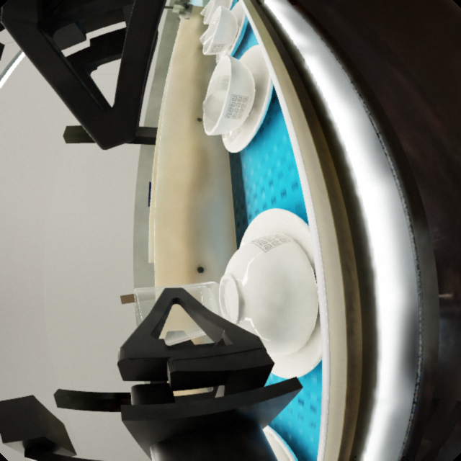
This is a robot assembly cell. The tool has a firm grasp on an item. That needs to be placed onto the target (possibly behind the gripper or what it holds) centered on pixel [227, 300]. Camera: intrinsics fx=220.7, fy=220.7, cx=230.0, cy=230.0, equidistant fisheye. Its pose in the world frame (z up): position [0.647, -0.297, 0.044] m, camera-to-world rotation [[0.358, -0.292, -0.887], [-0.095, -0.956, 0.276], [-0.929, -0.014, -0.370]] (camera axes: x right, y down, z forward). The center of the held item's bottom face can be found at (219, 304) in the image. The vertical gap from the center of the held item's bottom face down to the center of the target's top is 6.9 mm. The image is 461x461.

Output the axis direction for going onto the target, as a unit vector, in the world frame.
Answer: [0.00, 0.00, -1.00]
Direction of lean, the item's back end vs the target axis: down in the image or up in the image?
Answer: Down
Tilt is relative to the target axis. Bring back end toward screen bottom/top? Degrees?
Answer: Toward screen top, 7°
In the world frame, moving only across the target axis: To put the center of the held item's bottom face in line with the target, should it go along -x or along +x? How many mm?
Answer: Can't tell exactly from this view: probably between 7 mm -x and 4 mm +x. A closer look or another angle would help.
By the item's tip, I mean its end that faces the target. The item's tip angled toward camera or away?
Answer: away
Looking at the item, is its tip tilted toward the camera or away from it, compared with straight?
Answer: away
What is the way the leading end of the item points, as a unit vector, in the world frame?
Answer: [-0.12, 0.11, -0.99]
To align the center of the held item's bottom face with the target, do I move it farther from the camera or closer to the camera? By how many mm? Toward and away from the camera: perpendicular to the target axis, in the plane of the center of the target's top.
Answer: Can't tell exactly from this view: probably between 7 mm closer and 4 mm farther. I'd look again from closer, or from another side.
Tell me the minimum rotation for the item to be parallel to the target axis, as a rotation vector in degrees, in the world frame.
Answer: [-6, -7, 0]
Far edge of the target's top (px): (219, 301)
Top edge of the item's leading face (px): (214, 281)
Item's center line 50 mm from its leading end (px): (161, 316)
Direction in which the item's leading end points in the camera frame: [0.86, -0.06, 0.50]
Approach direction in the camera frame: [0.93, 0.01, 0.37]
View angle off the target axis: 70°
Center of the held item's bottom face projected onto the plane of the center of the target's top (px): (227, 303)
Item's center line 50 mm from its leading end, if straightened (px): (159, 308)
